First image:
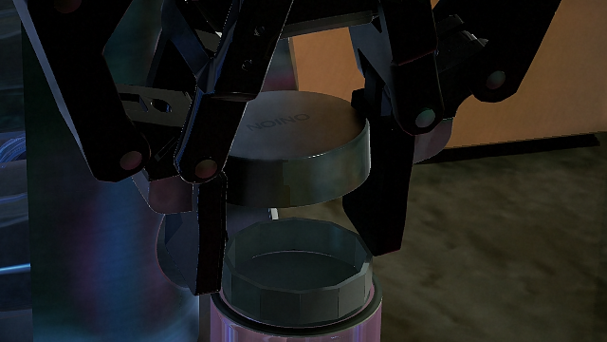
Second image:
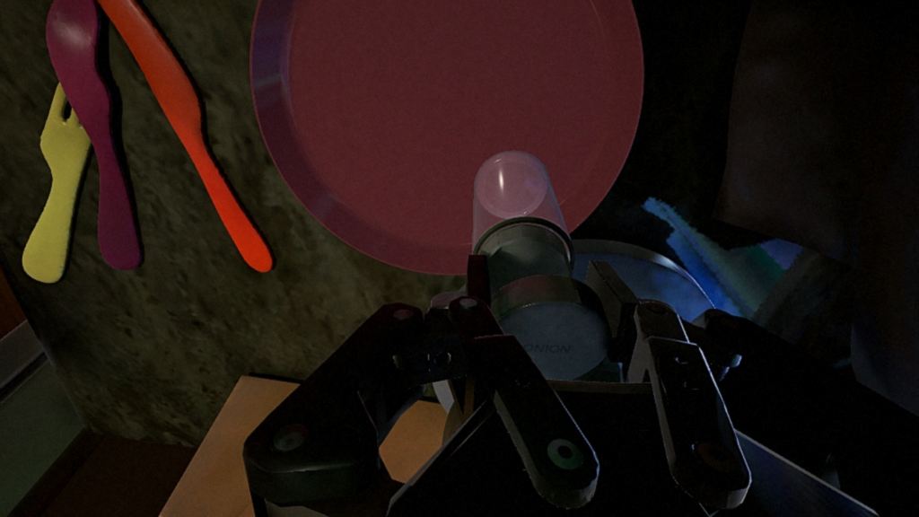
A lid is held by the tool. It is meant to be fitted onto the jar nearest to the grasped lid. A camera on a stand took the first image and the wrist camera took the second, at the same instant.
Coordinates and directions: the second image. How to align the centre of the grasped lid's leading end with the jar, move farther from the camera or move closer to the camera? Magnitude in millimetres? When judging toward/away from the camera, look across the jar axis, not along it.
closer, 2.8 mm
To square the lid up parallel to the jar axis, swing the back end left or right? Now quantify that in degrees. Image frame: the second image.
0 degrees
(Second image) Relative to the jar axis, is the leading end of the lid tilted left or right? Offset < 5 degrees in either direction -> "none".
none
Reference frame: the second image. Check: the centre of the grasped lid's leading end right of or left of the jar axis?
right
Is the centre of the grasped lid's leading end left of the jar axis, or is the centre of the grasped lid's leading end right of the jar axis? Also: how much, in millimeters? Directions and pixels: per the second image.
right, 3.3 mm
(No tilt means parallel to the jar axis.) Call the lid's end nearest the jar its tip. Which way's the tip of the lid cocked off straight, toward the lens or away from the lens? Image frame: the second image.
Toward
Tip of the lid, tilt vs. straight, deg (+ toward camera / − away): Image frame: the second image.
5°
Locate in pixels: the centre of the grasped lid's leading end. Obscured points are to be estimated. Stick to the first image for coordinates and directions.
(281, 171)
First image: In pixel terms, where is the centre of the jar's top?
(297, 254)
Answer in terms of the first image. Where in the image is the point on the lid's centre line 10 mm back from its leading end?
(279, 133)
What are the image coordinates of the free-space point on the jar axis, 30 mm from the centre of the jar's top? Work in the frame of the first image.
(299, 146)
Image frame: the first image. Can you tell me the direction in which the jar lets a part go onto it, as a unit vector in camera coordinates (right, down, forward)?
[-0.02, 0.88, 0.47]
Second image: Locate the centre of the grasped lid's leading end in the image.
(540, 319)
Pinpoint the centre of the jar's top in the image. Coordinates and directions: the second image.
(524, 276)
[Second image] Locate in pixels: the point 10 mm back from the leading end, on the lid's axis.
(544, 341)
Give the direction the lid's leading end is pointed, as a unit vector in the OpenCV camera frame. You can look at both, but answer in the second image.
[0.01, -0.63, 0.78]
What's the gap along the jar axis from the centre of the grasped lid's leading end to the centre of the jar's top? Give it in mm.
23.1 mm
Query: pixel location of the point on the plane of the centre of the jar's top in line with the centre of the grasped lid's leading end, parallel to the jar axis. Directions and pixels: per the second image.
(533, 280)
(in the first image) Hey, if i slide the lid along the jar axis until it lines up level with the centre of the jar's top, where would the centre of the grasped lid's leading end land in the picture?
(280, 253)
